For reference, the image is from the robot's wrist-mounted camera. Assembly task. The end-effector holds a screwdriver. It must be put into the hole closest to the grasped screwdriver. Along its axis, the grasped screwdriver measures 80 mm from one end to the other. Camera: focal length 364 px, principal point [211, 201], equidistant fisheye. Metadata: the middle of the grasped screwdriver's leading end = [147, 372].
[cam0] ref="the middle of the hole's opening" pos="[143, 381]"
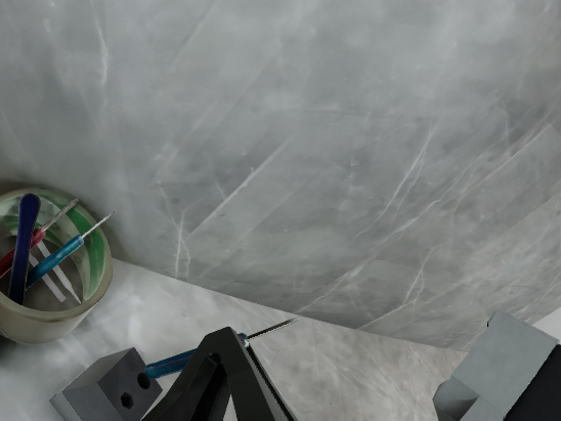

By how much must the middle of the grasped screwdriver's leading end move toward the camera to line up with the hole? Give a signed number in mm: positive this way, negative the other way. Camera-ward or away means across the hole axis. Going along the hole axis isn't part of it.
-3.6
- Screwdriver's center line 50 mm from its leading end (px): [236, 343]
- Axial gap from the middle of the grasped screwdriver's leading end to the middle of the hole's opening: 7.3 mm

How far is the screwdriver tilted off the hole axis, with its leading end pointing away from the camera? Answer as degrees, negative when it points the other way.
-3.5
